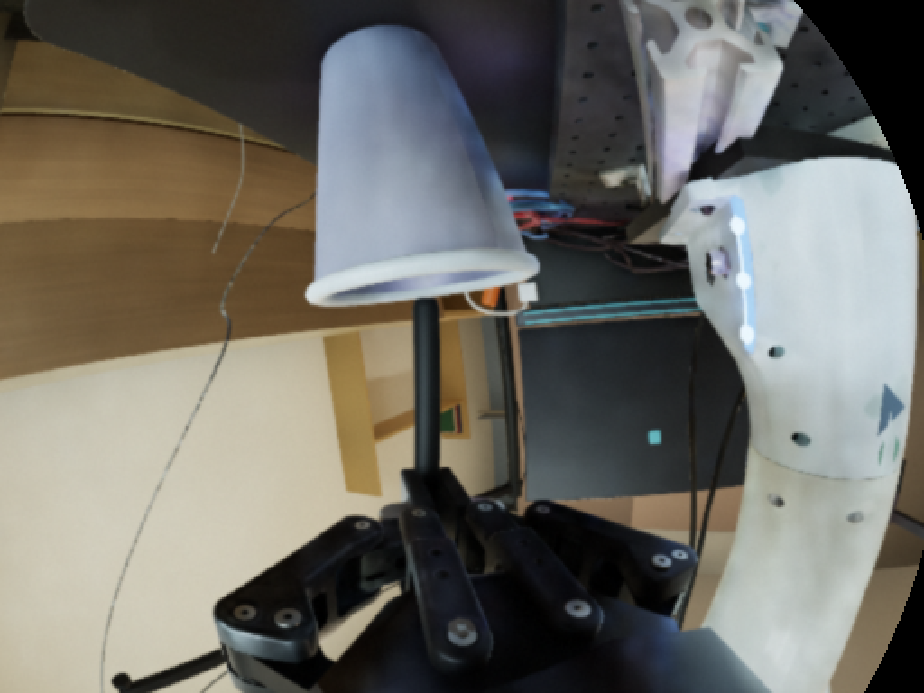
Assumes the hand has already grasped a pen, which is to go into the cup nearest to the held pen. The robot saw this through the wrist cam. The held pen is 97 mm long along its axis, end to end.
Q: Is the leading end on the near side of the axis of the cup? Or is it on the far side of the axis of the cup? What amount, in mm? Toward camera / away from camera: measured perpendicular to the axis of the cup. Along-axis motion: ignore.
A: Unclear from this view: somewhere between 16.0 mm to the near side and 13.0 mm to the far side. A closer look or another angle would help.

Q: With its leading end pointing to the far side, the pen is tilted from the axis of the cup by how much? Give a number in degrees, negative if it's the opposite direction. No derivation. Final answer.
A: +4

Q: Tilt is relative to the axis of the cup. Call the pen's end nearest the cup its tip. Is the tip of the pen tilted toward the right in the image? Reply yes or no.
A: yes

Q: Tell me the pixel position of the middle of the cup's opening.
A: (424, 289)

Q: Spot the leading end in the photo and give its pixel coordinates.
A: (425, 299)

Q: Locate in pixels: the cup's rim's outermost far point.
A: (425, 297)

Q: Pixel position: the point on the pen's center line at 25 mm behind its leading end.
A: (427, 361)

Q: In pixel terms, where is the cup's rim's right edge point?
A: (525, 278)

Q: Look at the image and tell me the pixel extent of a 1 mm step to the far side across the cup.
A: 0.3

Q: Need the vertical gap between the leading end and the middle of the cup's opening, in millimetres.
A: 3.2

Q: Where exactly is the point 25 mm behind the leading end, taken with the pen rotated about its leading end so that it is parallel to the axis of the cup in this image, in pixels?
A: (433, 361)

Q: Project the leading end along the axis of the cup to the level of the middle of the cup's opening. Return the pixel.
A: (424, 291)
